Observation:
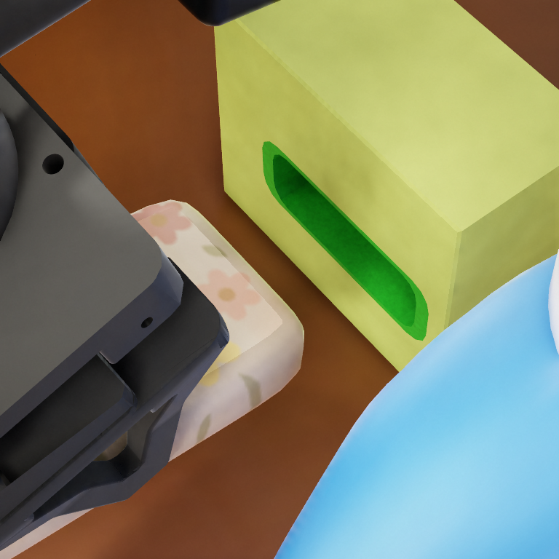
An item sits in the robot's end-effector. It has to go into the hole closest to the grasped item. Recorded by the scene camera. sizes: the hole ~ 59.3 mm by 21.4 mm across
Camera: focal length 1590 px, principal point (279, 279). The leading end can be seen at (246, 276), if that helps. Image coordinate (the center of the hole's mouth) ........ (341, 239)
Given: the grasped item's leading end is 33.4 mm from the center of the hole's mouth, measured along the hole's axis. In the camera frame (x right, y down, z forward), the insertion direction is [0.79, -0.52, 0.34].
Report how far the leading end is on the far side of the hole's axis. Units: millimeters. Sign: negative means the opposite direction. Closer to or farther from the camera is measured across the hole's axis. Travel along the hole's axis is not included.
-15.2
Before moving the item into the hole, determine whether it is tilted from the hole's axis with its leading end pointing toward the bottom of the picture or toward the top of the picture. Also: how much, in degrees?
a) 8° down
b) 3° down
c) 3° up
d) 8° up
b
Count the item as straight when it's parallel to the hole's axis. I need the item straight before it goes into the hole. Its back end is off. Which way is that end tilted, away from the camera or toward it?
Toward the camera.
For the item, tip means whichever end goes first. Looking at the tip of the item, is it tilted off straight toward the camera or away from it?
Away
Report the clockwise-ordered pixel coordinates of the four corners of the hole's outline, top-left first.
(272, 145), (417, 289), (412, 335), (273, 194)
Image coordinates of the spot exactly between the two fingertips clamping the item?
(68, 386)
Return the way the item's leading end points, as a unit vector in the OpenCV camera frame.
[0.78, -0.45, 0.45]
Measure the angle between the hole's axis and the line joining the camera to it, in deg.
67°
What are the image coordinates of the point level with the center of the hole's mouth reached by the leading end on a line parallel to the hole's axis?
(349, 209)
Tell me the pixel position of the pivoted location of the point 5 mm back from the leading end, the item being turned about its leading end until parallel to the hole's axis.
(230, 287)
